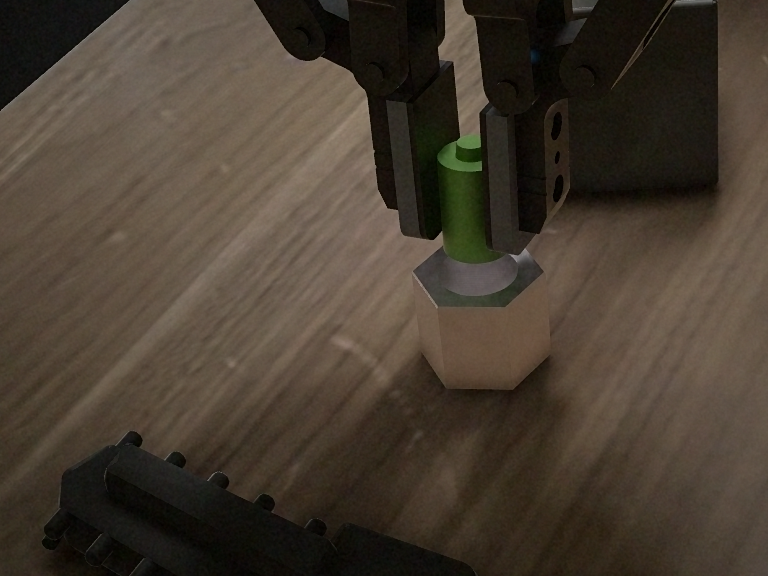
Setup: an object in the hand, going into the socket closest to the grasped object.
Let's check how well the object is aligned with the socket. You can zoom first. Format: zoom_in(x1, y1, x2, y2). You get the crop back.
zoom_in(320, 70, 600, 350)
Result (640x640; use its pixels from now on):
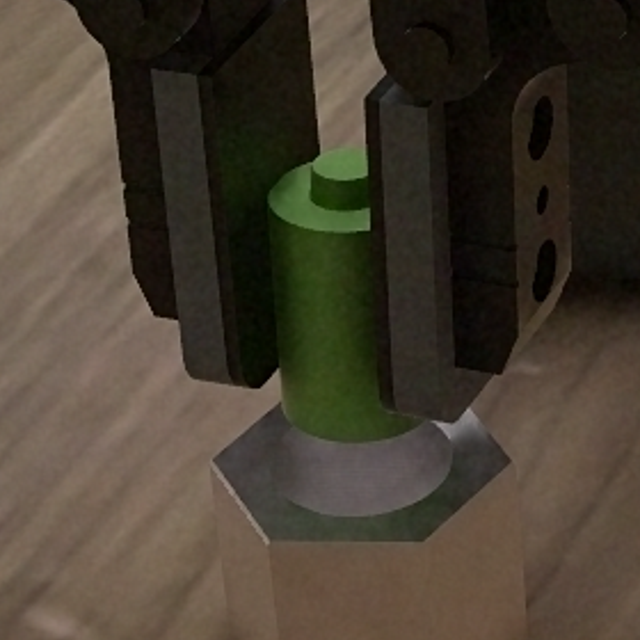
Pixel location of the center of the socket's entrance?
(361, 460)
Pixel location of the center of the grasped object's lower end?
(360, 403)
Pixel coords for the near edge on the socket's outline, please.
(366, 516)
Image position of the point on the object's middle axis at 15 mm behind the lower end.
(352, 276)
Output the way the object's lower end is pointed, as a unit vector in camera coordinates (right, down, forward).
[0.07, 0.85, 0.52]
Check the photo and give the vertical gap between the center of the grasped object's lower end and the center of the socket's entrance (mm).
4 mm
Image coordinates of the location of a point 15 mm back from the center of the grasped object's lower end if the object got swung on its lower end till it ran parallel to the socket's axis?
(348, 284)
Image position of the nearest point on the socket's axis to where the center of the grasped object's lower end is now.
(358, 430)
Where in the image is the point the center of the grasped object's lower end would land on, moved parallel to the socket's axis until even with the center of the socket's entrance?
(362, 433)
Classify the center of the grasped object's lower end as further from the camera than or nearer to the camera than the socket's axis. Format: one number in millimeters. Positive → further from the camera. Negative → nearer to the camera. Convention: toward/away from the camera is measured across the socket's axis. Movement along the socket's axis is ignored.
5
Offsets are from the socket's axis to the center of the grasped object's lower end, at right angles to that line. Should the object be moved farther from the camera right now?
No
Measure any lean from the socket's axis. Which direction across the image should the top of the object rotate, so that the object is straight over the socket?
Left
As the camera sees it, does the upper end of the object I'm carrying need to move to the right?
No
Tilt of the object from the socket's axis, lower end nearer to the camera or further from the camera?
Nearer
